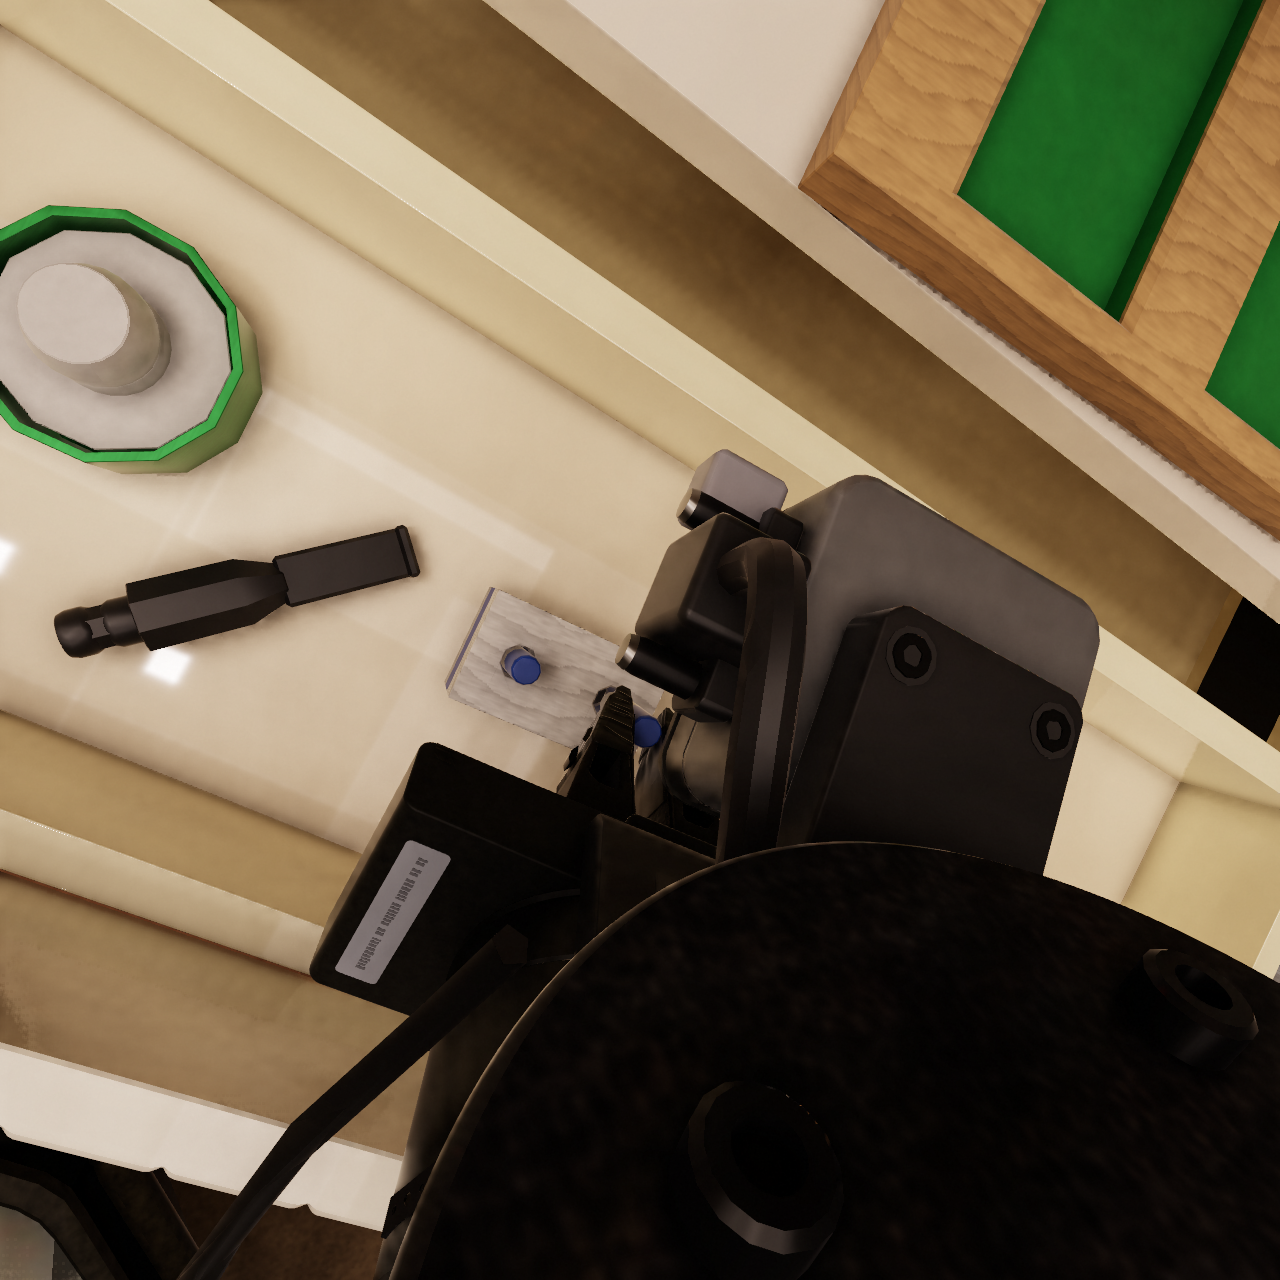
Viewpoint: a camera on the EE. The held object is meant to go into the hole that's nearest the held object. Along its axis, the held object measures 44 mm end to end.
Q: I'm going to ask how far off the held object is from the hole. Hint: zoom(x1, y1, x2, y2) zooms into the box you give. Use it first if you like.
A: zoom(570, 650, 670, 750)
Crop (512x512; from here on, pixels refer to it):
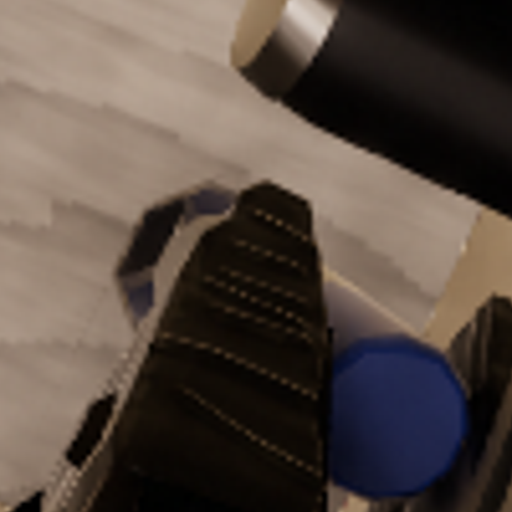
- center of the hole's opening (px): [204, 275]
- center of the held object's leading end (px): [223, 283]
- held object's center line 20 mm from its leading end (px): [292, 339]
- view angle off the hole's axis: 17°
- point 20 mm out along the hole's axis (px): [289, 335]
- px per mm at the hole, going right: 15.6
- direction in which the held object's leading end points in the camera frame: [-0.23, -0.08, 0.97]
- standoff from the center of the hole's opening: 2.9 mm
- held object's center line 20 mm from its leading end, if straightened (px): [310, 345]

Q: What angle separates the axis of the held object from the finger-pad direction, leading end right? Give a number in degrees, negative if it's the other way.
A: 0

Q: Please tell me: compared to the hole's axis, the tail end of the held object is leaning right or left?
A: left

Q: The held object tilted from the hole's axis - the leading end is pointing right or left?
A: right

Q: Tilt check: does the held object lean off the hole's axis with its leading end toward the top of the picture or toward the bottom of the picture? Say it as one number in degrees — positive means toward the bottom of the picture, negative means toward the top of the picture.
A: +1

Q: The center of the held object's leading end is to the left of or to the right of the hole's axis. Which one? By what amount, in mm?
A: 0.4 mm right
